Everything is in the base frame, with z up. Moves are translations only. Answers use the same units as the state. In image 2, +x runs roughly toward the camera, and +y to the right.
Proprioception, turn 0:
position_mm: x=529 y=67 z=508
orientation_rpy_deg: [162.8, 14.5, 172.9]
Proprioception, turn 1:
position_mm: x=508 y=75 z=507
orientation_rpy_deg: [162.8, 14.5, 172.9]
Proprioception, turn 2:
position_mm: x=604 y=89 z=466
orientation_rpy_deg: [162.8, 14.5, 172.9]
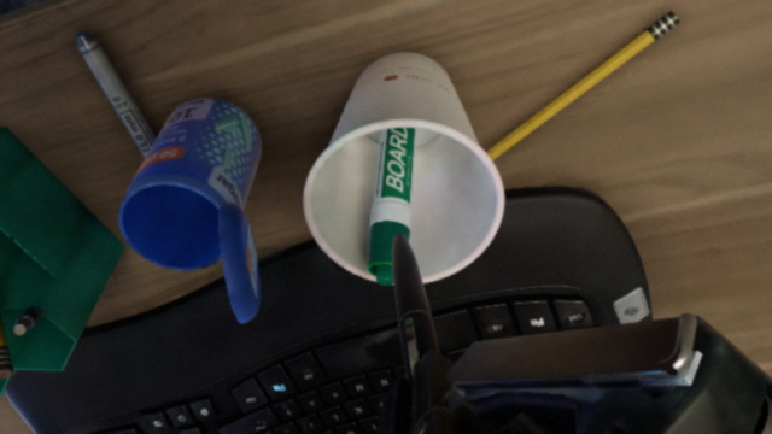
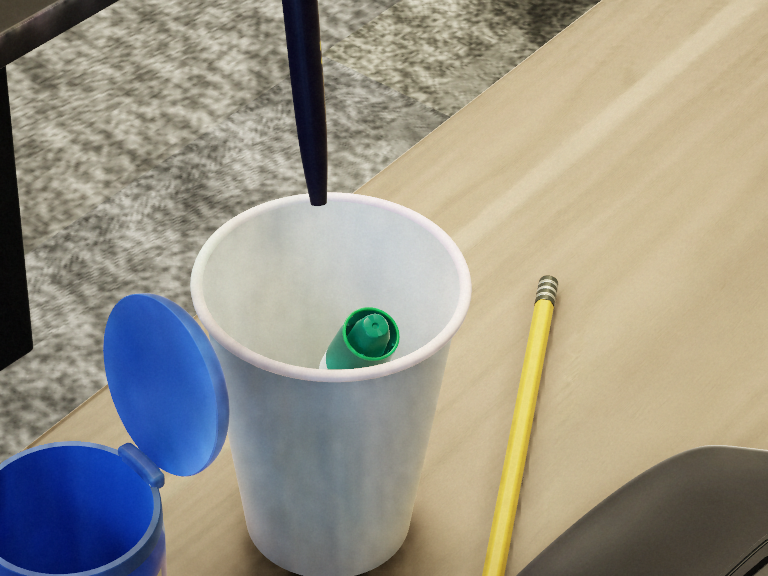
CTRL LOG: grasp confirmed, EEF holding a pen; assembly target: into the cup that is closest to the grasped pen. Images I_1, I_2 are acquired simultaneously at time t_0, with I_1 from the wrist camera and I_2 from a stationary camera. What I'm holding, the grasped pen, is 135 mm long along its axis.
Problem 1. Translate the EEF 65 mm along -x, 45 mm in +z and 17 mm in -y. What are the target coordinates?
x=539 y=72 z=511

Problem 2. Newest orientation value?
[162.8, 14.5, 172.9]

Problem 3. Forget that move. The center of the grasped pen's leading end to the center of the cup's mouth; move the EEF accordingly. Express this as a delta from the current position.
x=4 y=5 z=-28
